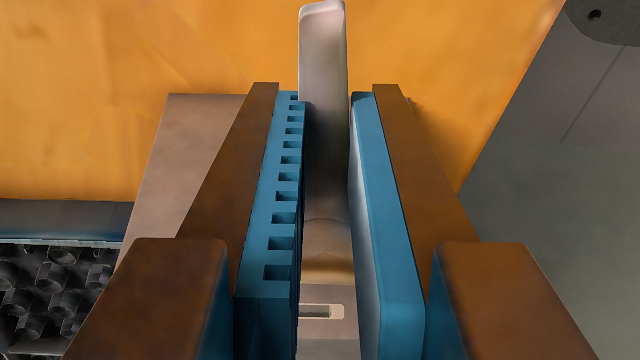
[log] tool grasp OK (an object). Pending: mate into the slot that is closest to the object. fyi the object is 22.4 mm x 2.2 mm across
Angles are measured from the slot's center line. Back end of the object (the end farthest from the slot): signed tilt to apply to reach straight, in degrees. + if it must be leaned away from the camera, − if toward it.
2°
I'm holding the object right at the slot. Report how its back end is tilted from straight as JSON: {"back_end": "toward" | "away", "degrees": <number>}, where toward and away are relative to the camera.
{"back_end": "toward", "degrees": 2}
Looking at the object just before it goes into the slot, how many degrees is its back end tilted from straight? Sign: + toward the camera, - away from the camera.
+2°
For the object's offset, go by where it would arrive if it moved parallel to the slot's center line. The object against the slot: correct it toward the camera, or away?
away
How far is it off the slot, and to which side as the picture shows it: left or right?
10 mm to the right
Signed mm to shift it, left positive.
10 mm
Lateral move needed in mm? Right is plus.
-10 mm
